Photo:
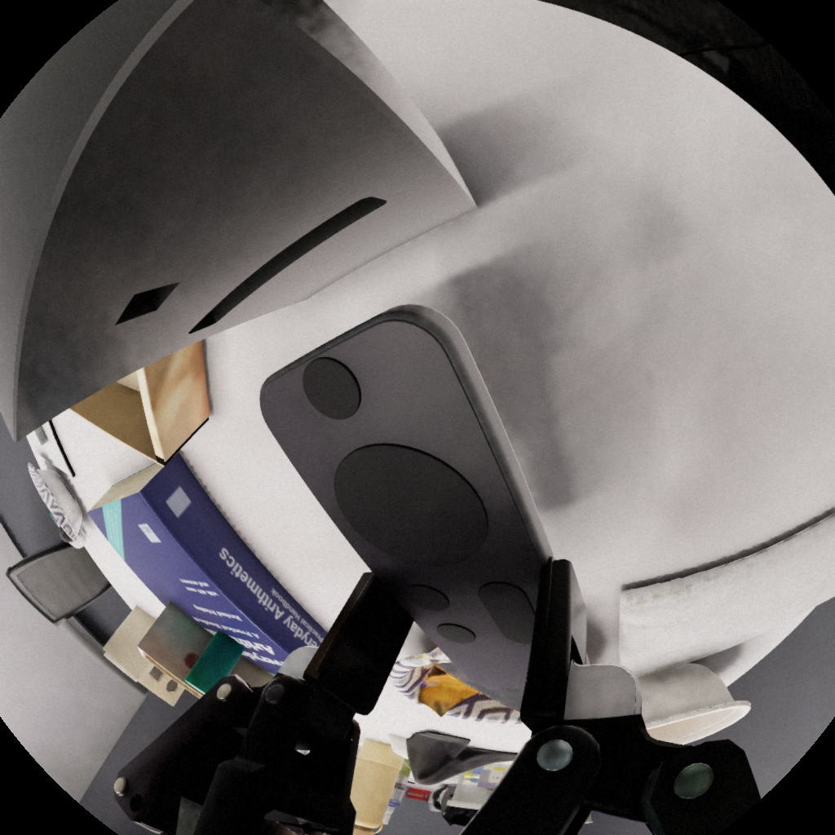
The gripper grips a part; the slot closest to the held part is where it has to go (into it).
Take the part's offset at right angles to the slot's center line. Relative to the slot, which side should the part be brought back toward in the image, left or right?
Left
